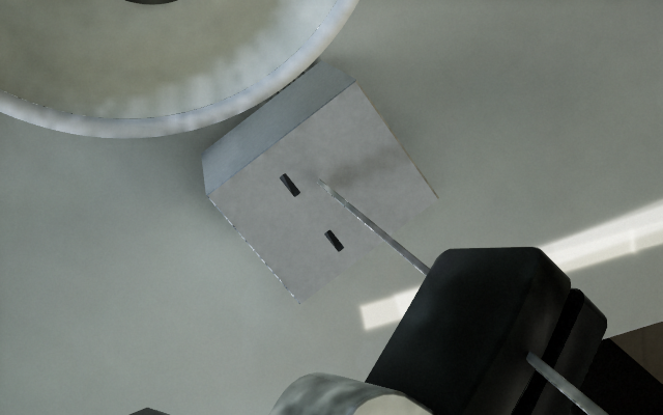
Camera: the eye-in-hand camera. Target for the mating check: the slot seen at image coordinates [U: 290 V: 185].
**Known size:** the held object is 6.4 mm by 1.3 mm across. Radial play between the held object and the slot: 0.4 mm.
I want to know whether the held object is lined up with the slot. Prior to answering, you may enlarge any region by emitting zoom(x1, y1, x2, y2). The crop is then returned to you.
zoom(240, 100, 390, 250)
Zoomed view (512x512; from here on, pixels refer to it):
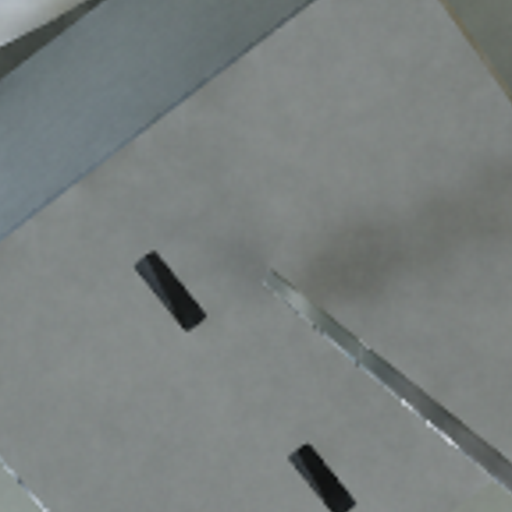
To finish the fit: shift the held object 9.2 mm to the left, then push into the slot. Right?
Not yet. Tilt the held object's rear end 4° to the left and 3° toward the bottom of the picture, pivoting on its leading end. Twist it 10° clockwise, as seen from its rear end. Then make that move, and slide it straight in.
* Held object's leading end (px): (286, 292)
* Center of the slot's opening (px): (170, 291)
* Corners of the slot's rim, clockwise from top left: (132, 265), (154, 248), (208, 316), (186, 333)
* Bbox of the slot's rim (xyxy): [132, 248, 208, 333]
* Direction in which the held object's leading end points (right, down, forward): [-0.27, -0.24, 0.93]
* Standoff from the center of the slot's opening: 1.2 mm
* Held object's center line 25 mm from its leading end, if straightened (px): (353, 387)
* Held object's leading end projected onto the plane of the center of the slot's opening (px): (283, 288)
